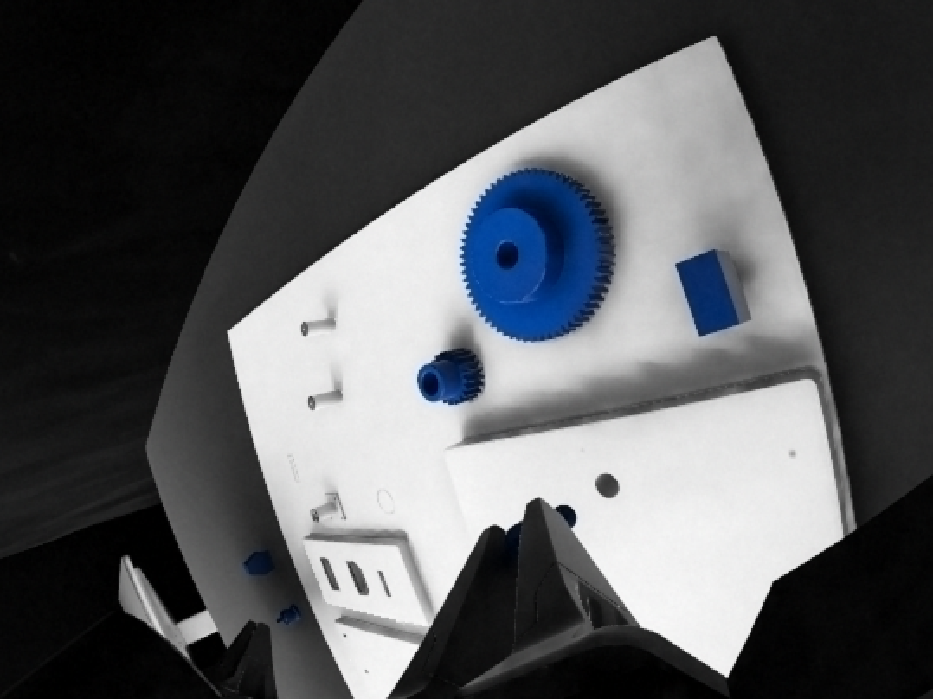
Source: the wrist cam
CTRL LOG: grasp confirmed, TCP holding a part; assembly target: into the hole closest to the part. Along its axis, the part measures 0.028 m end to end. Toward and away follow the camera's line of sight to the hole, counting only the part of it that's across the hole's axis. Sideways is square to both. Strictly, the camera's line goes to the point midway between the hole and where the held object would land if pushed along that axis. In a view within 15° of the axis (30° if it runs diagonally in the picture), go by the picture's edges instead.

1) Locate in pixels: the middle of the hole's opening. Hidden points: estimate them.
(607, 485)
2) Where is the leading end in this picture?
(564, 516)
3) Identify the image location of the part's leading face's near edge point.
(574, 509)
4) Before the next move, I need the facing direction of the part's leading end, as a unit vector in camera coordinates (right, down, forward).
[0.34, -0.01, 0.94]
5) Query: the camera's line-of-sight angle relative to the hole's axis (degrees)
35
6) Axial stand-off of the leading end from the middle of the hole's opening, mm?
23.9 mm
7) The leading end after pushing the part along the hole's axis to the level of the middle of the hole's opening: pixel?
(601, 489)
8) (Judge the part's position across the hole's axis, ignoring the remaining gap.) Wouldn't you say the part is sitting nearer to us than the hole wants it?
No
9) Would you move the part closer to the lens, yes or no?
Yes
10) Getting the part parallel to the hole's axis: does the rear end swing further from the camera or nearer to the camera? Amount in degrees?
Unclear from this view: probably between 5 deg further and 35 deg further. A closer look or another angle would help.
